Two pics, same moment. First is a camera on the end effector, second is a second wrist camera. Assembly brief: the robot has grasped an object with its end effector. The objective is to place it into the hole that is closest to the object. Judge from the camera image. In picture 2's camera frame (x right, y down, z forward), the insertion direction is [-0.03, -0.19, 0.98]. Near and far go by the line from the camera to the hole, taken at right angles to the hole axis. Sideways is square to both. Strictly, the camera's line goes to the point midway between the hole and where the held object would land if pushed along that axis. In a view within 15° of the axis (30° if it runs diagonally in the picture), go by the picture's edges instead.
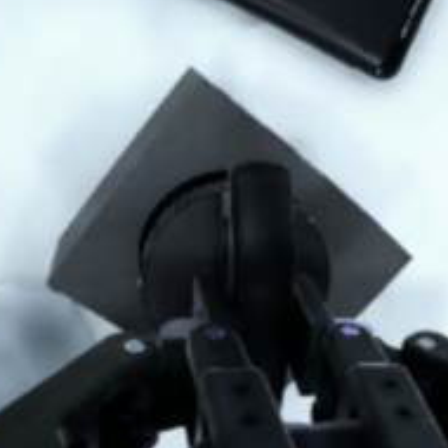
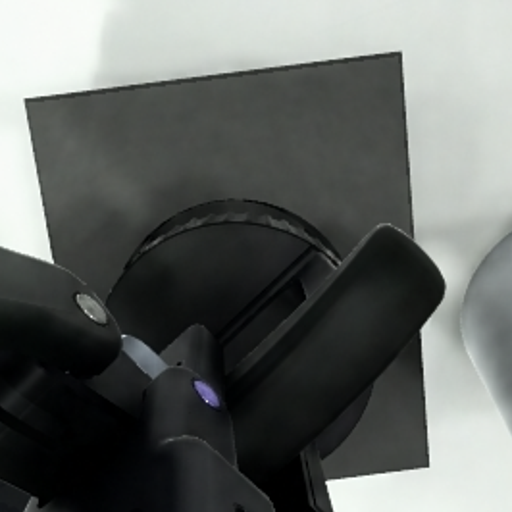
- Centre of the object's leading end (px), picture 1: (229, 265)
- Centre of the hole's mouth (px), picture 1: (227, 255)
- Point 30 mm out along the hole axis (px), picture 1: (239, 291)
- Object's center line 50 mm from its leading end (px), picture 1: (251, 316)
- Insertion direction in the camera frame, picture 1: [-0.04, -0.44, 0.90]
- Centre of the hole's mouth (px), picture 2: (235, 325)
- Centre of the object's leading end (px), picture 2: (237, 335)
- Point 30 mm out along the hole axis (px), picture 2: (241, 347)
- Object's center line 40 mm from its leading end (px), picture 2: (231, 393)
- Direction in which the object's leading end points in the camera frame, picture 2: [0.05, -0.30, 0.95]
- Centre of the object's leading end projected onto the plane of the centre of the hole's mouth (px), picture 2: (235, 328)
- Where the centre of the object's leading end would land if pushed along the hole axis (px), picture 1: (225, 254)

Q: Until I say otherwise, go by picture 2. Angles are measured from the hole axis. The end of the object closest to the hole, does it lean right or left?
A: It leans right.

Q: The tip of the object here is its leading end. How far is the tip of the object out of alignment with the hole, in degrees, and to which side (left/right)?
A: 5 degrees, right

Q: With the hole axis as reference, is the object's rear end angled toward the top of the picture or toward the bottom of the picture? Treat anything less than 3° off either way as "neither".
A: Down

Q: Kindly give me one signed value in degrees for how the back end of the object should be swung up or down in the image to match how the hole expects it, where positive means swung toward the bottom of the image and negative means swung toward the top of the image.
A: -7°

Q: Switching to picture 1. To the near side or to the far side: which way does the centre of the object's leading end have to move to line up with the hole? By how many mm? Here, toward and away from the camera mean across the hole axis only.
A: Far side, 0.8 mm
